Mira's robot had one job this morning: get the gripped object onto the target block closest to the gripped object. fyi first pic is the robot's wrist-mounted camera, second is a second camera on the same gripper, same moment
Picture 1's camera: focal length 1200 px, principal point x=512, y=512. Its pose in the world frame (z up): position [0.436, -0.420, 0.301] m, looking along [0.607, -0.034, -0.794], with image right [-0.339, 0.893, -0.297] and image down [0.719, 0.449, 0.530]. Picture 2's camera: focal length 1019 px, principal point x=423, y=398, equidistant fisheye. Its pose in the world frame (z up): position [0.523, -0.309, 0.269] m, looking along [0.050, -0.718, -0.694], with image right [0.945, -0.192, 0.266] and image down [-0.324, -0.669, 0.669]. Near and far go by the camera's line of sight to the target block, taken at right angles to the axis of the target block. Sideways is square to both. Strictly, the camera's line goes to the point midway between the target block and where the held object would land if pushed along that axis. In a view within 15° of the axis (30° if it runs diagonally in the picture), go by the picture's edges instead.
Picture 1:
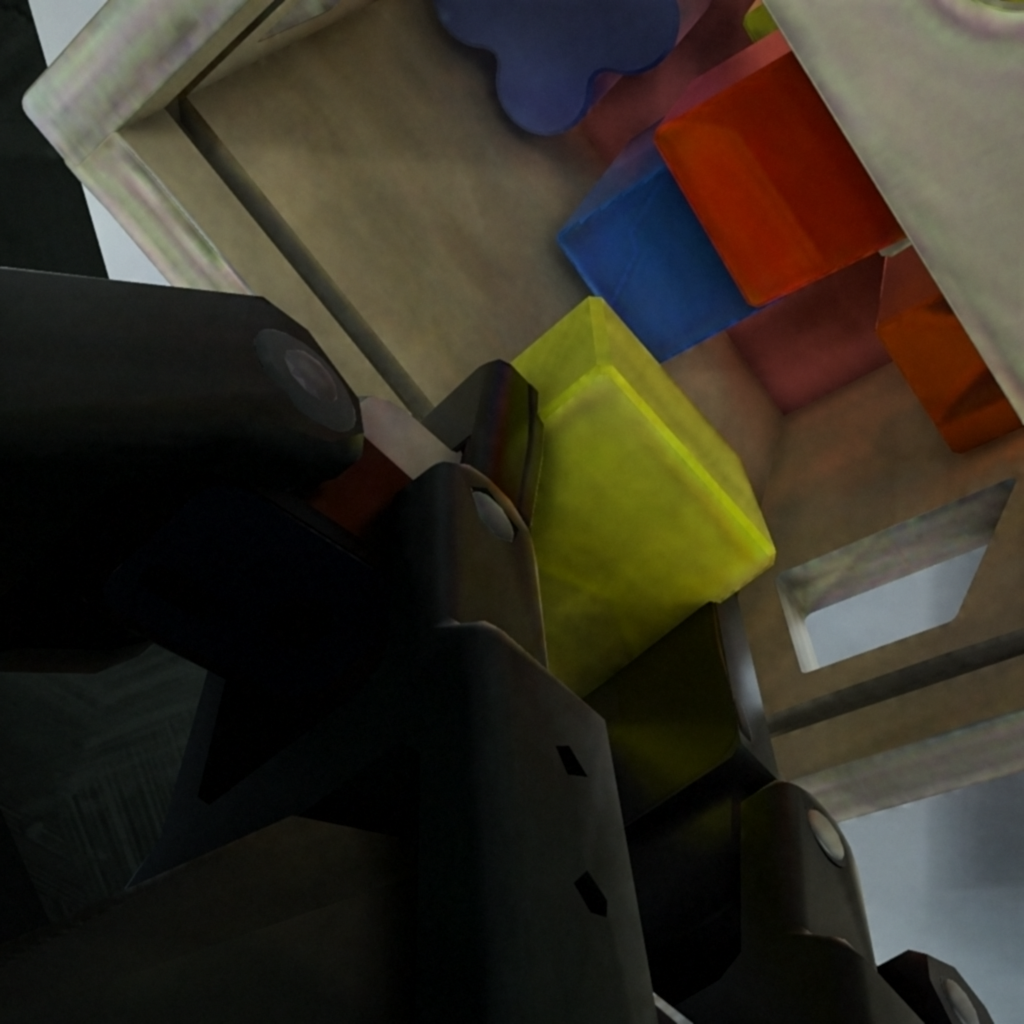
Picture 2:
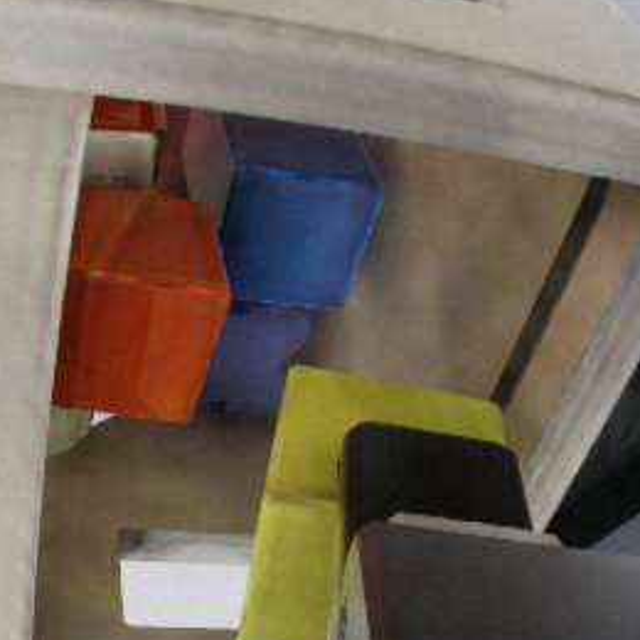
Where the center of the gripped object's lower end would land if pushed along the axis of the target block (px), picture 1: x=670, y=277
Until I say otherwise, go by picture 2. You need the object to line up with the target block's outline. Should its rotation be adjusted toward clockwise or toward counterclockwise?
It should be adjusted toward clockwise.
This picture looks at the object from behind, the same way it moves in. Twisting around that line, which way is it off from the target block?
Counterclockwise.
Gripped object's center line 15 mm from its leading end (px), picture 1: x=584, y=498
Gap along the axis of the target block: 60 mm
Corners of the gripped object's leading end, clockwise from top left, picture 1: x=417, y=438, x=595, y=288, x=745, y=462, x=569, y=594
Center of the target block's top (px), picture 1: x=669, y=266
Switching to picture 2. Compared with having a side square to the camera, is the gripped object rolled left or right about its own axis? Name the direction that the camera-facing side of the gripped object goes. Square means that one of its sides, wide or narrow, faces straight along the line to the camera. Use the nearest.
Right
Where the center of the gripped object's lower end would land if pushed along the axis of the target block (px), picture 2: x=301, y=237
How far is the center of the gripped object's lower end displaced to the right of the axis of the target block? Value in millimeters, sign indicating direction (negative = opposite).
2
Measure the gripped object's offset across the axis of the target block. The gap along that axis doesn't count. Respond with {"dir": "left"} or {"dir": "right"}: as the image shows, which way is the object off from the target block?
{"dir": "right"}
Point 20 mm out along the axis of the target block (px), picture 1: x=644, y=313
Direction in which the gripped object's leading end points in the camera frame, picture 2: [0.00, -0.58, 0.81]
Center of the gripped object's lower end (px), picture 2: x=374, y=463
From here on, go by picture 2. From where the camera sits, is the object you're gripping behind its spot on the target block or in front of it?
In front
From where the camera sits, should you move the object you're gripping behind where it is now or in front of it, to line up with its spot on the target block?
Behind
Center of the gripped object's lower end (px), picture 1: x=581, y=450
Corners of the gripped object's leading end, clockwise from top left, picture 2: x=290, y=358, x=502, y=401, x=448, y=553, x=259, y=519
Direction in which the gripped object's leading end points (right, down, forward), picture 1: [0.03, -0.43, 0.90]
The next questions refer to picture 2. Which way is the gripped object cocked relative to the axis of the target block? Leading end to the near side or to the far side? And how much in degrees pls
Far side, 11°
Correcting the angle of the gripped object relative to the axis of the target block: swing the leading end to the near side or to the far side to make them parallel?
Near side
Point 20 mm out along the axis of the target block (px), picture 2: x=313, y=307
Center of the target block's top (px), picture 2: x=293, y=244
